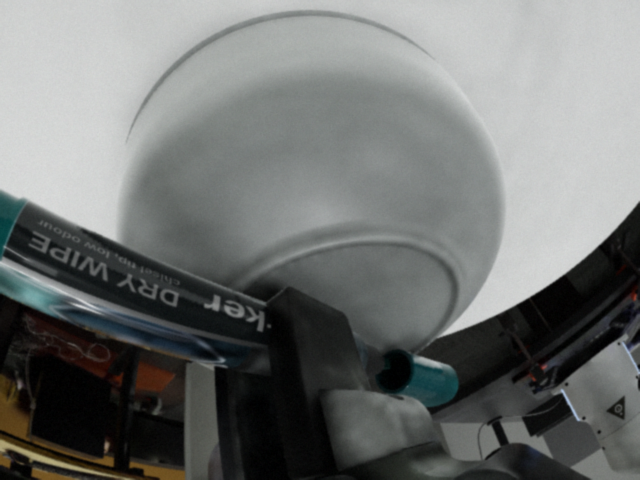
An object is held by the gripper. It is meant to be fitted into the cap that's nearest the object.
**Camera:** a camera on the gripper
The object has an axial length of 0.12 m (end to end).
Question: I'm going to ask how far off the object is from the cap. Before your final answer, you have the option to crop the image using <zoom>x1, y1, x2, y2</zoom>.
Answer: <zoom>330, 320, 430, 420</zoom>
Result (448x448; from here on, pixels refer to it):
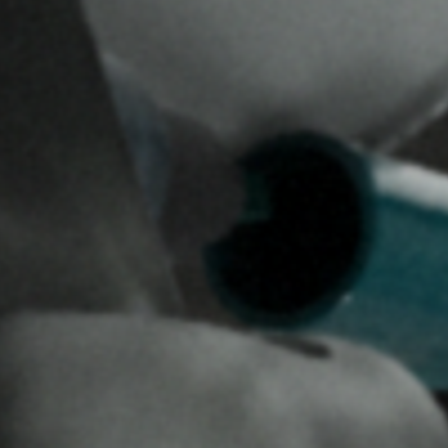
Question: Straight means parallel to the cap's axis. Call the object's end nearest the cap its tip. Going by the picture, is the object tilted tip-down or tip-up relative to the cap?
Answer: tip-up
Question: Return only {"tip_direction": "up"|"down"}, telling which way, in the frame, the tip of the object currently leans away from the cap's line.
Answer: {"tip_direction": "up"}
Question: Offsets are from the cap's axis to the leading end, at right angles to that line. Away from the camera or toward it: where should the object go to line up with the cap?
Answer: Toward it
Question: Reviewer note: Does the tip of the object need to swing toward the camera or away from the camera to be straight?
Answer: The tip needs to swing 5° toward the camera.
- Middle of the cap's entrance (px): x=285, y=229
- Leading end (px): x=252, y=200
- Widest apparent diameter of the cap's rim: 173 px
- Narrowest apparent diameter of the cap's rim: 143 px
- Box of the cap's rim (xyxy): [212, 146, 362, 314]
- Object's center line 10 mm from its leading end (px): x=186, y=188
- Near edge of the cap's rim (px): x=356, y=253
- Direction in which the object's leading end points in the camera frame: [0.64, 0.40, 0.66]
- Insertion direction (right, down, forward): [0.68, 0.47, 0.56]
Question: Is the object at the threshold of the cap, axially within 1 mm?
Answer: Yes
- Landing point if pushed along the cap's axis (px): x=257, y=202
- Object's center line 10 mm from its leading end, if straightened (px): x=180, y=174
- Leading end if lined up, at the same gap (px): x=279, y=227
